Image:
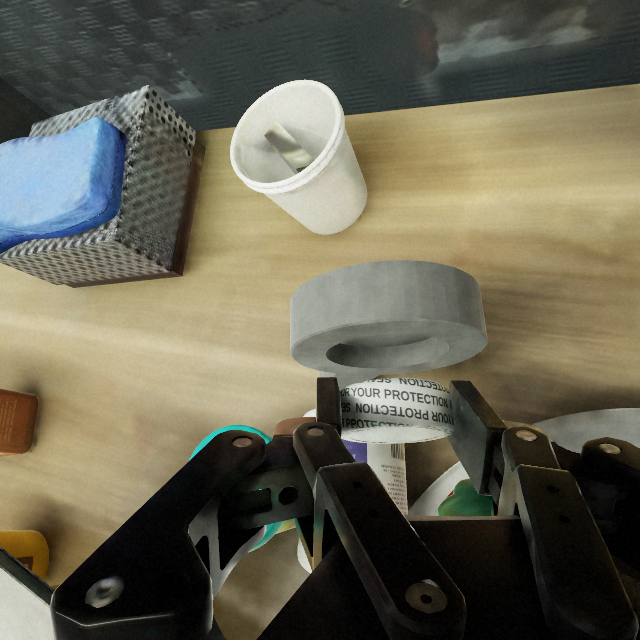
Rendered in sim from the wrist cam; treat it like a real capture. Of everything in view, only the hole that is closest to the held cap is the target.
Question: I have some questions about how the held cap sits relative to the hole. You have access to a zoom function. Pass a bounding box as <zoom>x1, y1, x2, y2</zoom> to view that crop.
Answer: <zoom>250, 280, 490, 520</zoom>
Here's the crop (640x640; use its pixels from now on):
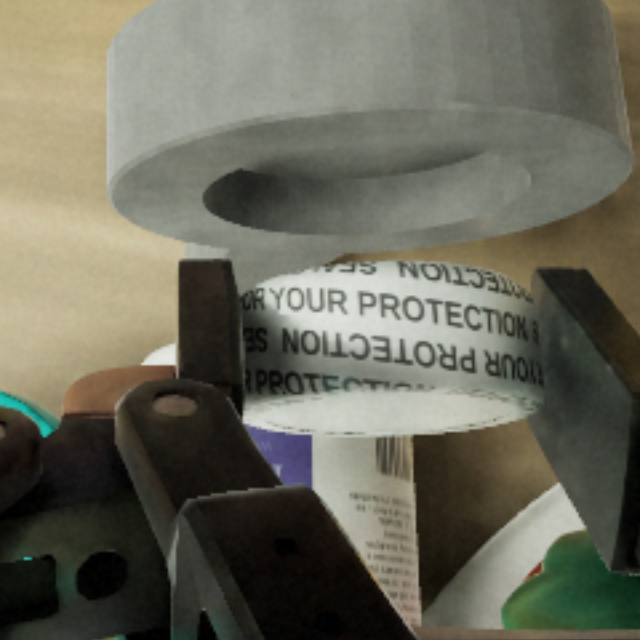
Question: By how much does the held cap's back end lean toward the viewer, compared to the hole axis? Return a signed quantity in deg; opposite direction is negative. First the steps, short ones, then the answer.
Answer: If it were straight, the held cap would be seen about 79° from end-on
It's seen about 76° from end-on
Its back end leans 79 - 76 = 3° toward the viewer, so its leading end points away from the viewer
Answer: +3
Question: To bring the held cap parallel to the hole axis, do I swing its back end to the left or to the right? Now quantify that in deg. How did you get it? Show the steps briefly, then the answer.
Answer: Leading end at (378, 297)
10 mm back along its center line: (383, 373)
If it were straight, that would be at (384, 374)
The difference has a component of 0.4 px to the left
At about 7.82 px/mm, that's 0.4 / 7.82 = 0.1 mm
Its back end leans asin(0.1 / 10) = 1° that way, so its leading end points to the right
Answer: 1 degree right
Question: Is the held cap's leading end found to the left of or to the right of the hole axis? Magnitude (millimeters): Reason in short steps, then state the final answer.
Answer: Leading end at (378, 297), hole at (364, 195)
Gap along the axis ≈ 15.8 mm
Pushed straight in, it lands at (370, 182)
Its miss has a component of 6.8 px to the right
Scale that way ≈ 7.28 px/mm
Offset = 6.8 / 7.28 = 0.9 mm
Answer: 0.9 mm right
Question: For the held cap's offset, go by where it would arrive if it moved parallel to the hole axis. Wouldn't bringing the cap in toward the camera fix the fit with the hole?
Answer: No
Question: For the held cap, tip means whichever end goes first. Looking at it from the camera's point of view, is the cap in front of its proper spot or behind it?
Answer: front
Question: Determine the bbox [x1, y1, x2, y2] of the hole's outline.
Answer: [202, 144, 530, 235]
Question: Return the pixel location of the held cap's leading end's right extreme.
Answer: (529, 290)
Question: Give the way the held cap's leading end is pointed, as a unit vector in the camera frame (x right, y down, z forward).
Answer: [-0.01, -0.92, 0.39]
